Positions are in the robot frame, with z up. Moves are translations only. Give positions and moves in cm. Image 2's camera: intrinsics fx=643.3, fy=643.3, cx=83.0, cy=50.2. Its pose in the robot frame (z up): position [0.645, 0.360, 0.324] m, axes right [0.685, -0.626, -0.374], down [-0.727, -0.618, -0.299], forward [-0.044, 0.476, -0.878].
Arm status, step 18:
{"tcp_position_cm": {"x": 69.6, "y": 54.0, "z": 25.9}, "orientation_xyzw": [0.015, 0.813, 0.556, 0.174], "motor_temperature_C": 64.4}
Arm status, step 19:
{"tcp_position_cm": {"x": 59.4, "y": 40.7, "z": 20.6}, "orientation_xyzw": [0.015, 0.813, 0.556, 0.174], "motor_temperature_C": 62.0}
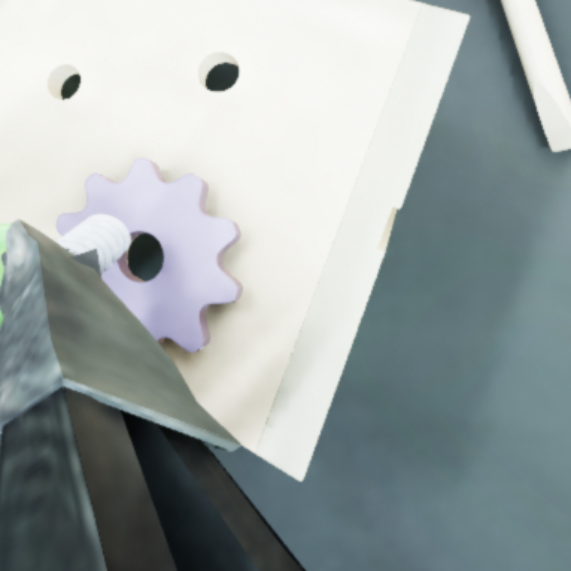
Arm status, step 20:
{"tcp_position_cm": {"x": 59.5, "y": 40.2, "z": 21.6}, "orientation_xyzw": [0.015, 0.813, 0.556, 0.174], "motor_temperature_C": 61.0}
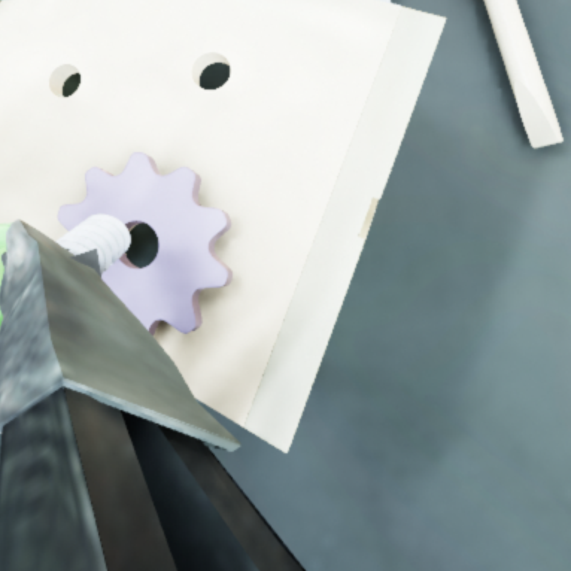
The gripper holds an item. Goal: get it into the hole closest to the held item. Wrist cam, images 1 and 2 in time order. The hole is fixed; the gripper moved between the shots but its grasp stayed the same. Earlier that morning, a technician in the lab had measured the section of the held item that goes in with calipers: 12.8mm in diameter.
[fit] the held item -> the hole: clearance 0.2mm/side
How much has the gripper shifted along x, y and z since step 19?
{"x": 0.1, "y": -0.5, "z": 1.0}
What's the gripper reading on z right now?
21.6 cm
